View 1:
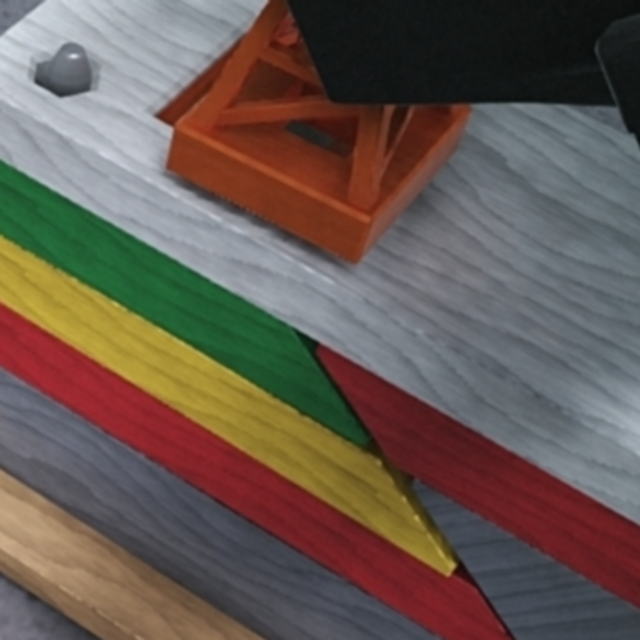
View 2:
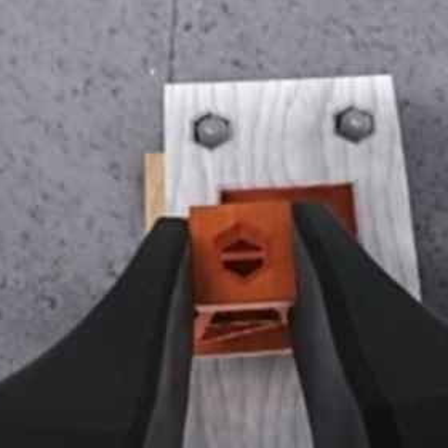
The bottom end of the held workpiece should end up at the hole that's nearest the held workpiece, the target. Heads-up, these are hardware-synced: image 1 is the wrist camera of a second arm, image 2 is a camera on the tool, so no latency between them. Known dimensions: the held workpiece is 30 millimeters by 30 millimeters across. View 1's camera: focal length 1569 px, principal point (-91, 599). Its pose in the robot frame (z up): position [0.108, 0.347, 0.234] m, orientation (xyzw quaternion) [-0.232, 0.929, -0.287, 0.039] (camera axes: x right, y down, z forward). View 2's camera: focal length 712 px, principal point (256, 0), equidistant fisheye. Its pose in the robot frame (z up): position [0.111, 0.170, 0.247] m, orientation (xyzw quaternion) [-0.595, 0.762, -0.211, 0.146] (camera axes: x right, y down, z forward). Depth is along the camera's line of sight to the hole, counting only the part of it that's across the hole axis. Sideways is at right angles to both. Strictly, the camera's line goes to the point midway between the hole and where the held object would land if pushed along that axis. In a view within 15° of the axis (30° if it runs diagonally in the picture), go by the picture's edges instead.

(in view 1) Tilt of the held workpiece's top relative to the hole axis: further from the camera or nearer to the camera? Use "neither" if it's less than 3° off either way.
neither
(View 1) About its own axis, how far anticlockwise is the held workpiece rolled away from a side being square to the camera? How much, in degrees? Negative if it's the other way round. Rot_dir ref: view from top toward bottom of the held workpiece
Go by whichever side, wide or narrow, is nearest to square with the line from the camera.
-18.2
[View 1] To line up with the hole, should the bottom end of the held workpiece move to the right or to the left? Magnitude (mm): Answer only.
4.0 mm left
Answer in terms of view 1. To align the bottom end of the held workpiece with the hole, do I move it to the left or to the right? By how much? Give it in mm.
4.0 mm left
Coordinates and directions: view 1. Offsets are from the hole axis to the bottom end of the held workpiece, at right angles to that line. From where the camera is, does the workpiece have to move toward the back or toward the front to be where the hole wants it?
back
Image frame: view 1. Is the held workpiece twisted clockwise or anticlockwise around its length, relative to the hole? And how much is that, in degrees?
0.8° anticlockwise
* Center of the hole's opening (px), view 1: (299, 107)
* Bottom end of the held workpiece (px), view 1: (310, 162)
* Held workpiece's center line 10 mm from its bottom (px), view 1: (329, 103)
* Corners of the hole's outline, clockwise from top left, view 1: (147, 111), (262, 9), (447, 102), (340, 215)
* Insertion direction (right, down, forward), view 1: [-0.06, 0.55, 0.83]
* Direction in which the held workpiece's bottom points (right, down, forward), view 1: [-0.03, 0.57, 0.82]
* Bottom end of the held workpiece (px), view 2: (241, 288)
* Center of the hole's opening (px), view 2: (292, 250)
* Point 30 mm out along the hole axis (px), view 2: (305, 224)
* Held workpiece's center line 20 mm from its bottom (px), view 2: (242, 273)
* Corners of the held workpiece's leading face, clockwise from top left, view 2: (170, 225), (304, 218), (316, 350), (175, 358)
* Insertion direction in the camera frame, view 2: [-0.03, 0.50, 0.87]
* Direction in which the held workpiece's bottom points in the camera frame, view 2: [-0.02, 0.52, 0.85]
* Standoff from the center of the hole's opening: 2.0 mm
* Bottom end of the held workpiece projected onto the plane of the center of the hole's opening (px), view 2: (241, 289)
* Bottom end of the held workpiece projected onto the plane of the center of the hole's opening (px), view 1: (306, 173)
